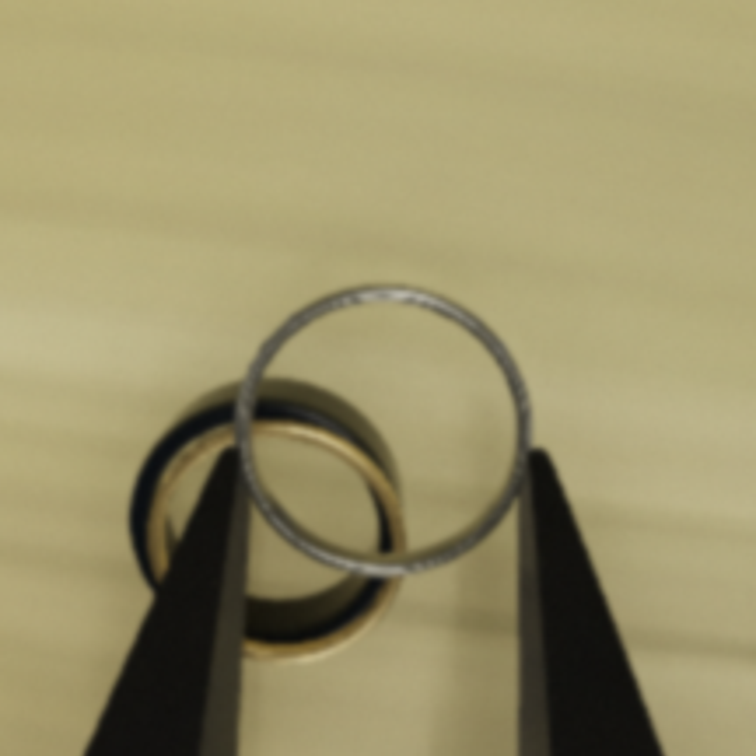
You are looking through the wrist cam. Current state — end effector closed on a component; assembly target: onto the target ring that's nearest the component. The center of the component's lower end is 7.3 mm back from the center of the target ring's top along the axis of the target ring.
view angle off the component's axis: 15°
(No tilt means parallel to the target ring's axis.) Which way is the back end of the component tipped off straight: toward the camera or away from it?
The back end is tipped toward the camera.
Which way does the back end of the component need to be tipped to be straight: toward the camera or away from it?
The back end needs to be tipped away from the camera.
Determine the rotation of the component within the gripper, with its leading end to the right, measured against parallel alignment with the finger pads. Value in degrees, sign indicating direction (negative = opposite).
0
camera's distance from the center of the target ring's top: 9.4 cm
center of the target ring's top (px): [274, 550]
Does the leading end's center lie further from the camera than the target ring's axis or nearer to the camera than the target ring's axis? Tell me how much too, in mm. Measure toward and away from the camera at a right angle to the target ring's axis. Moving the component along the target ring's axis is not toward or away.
14.4 mm nearer
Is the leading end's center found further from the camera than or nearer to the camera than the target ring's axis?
nearer
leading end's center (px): [383, 428]
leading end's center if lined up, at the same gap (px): [263, 588]
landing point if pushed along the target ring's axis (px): [386, 400]
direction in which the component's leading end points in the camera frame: [0.06, -0.21, 0.98]
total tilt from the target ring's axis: 3°
